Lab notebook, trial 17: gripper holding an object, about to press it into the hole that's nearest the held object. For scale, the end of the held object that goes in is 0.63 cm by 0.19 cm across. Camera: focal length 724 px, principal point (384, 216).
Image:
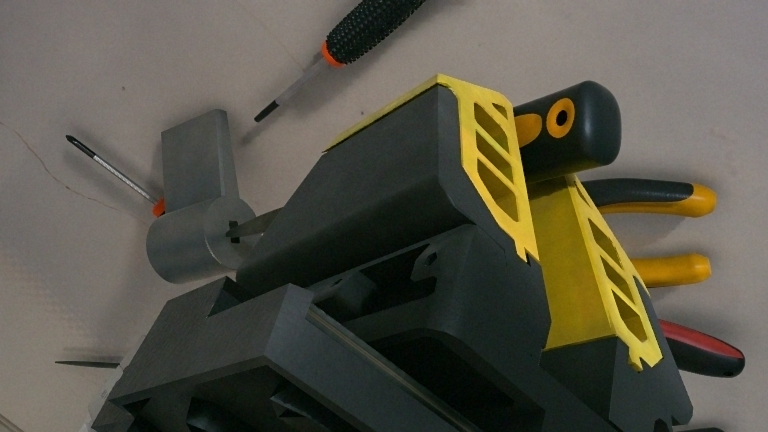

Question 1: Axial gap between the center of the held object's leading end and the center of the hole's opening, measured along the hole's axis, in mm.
0.3 mm

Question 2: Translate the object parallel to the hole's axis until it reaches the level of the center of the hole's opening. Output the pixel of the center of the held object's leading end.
(226, 234)

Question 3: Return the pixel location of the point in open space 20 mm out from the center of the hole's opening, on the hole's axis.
(270, 221)

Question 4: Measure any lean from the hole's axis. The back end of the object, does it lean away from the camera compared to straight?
No

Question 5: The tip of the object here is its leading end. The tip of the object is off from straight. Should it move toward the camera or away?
toward

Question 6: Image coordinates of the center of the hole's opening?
(234, 232)

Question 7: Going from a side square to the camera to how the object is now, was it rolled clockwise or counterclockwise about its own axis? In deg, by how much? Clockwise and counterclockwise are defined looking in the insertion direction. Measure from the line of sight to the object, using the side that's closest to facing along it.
28° clockwise

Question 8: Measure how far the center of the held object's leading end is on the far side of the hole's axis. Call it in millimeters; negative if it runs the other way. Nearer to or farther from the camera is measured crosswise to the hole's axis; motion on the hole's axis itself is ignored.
-4.7

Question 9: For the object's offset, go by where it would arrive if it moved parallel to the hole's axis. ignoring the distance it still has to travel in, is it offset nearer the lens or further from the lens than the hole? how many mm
nearer the lens, 4.7 mm

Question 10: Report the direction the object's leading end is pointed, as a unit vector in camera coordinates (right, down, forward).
[-0.64, 0.16, 0.75]

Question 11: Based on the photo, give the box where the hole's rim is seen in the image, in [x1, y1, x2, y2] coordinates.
[228, 220, 240, 243]

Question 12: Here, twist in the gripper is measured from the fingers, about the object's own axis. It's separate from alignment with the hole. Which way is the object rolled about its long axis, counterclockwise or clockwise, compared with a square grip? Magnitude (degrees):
24° counterclockwise

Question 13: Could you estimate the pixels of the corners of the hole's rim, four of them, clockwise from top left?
(228, 220), (237, 221), (240, 243), (230, 243)

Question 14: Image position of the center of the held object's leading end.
(226, 234)

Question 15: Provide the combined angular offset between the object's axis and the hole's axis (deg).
15
